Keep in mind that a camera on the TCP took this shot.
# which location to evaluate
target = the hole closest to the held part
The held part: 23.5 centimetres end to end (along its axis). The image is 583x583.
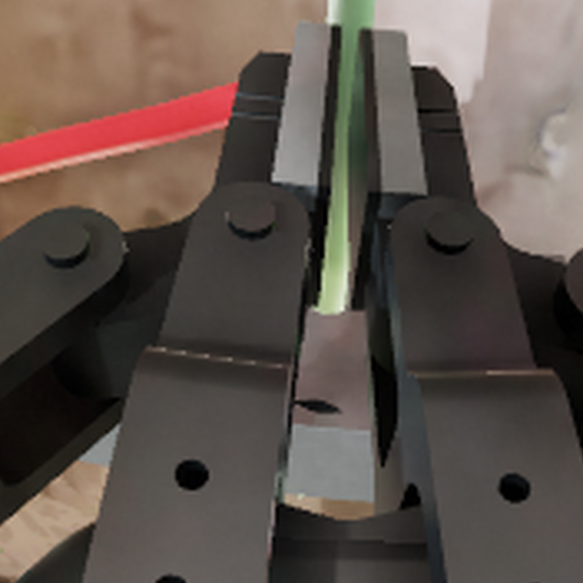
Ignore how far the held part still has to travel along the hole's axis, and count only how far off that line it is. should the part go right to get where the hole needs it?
no
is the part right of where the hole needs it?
yes
